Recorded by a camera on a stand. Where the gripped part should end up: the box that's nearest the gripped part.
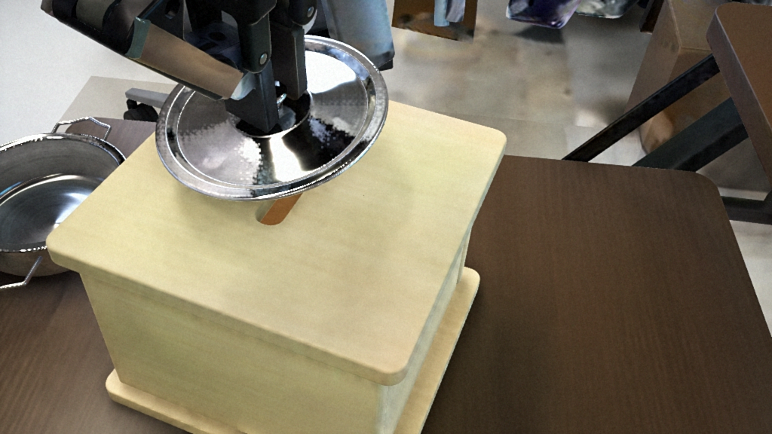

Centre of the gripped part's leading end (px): (272, 113)
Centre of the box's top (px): (298, 182)
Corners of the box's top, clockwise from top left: (35, 243), (231, 54), (511, 132), (401, 379)
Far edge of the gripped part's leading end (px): (267, 41)
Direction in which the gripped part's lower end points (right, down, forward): [0.11, 0.62, 0.78]
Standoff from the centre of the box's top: 0.0281 m
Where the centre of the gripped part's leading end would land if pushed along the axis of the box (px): (275, 164)
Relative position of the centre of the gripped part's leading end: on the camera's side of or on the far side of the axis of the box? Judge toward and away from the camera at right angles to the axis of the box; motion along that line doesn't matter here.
Far side
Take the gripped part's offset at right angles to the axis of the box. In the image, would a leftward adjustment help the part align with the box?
No
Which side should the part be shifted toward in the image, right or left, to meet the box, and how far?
Right, 9.3 mm
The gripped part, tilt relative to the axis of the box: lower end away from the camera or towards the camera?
Away
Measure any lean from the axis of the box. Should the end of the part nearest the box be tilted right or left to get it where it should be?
left
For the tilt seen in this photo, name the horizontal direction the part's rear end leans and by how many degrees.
Left, 10°
